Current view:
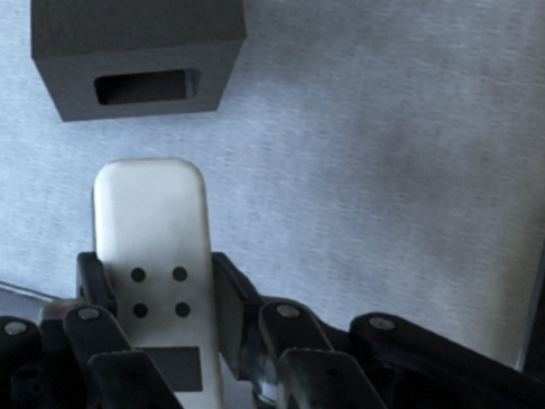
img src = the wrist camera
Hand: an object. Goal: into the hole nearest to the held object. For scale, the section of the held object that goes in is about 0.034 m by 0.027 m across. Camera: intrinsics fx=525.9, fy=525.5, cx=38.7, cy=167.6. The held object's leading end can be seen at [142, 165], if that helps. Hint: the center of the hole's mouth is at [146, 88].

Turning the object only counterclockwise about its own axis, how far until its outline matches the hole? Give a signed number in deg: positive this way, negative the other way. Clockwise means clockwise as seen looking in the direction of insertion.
10
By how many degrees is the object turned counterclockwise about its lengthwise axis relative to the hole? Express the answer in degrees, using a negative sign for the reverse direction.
-10
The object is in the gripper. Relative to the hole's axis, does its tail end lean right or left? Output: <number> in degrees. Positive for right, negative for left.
0
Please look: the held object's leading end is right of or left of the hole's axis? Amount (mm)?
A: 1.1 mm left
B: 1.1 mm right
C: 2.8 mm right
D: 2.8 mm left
D
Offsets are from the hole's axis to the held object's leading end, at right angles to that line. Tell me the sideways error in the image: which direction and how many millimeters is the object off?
Left, 2.8 mm
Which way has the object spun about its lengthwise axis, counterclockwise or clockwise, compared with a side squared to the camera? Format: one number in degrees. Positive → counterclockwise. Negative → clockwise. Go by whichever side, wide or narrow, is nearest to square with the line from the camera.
-11
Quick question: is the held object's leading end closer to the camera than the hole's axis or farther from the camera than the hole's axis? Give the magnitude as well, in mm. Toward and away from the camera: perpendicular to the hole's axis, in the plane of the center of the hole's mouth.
closer, 1.6 mm
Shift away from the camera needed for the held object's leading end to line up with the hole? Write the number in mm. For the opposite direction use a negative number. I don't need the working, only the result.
1.6
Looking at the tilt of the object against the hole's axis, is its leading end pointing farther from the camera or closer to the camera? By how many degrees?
closer, 1 degree
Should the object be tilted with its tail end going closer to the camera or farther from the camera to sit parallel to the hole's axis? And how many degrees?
closer, 1 degree
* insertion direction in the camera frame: [-0.01, -0.97, 0.23]
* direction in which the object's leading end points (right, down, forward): [-0.02, -0.98, 0.22]
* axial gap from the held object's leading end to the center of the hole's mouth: 27.5 mm
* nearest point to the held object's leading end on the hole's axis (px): [151, 165]
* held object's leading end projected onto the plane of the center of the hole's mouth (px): [138, 87]
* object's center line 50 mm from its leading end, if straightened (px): [151, 322]
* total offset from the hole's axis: 3.2 mm
